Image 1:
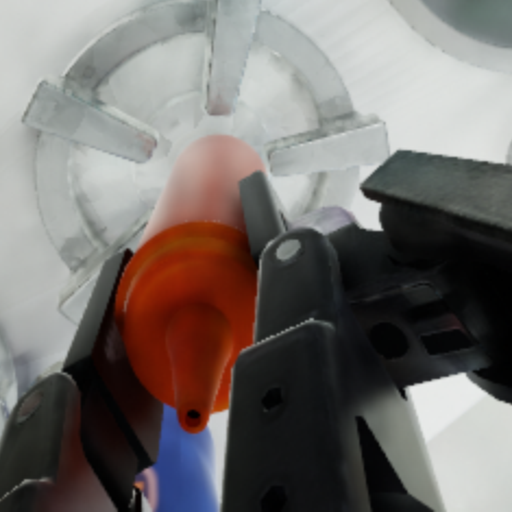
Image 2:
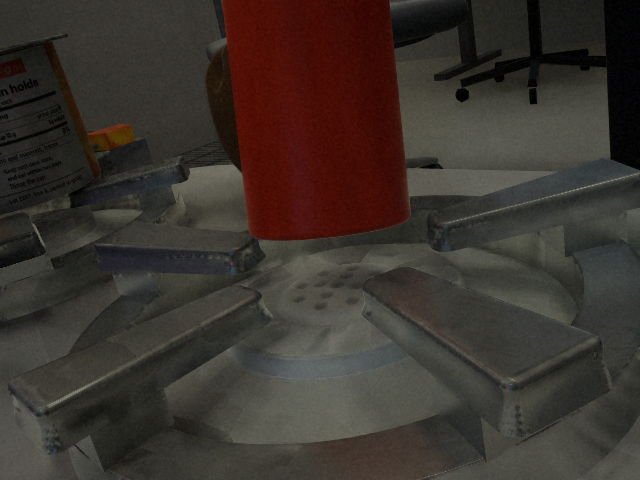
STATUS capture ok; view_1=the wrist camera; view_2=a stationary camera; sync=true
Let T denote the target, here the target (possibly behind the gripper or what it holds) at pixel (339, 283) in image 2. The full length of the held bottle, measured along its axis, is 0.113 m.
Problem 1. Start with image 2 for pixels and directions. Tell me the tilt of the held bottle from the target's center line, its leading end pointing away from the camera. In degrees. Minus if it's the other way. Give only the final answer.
-13
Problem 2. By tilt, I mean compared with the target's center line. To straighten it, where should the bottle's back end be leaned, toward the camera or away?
It should be leaned toward the camera.
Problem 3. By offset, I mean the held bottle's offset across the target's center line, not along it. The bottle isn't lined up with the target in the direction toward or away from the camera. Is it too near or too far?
Too near
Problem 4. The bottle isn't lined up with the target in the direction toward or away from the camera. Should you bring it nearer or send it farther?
Farther
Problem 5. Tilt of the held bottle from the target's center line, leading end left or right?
left
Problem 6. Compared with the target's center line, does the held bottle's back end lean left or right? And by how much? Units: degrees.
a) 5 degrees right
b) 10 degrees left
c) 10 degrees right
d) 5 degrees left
a
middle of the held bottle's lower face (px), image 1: (219, 183)
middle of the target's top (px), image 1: (205, 166)
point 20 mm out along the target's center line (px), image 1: (212, 189)
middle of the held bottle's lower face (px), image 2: (330, 227)
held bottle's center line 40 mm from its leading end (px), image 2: (309, 41)
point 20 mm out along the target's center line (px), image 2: (323, 203)
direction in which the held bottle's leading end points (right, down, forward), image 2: [0.11, 0.98, 0.14]
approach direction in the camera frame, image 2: [0.19, 0.92, 0.35]
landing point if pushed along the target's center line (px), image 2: (342, 288)
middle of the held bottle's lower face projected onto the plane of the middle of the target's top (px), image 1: (212, 166)
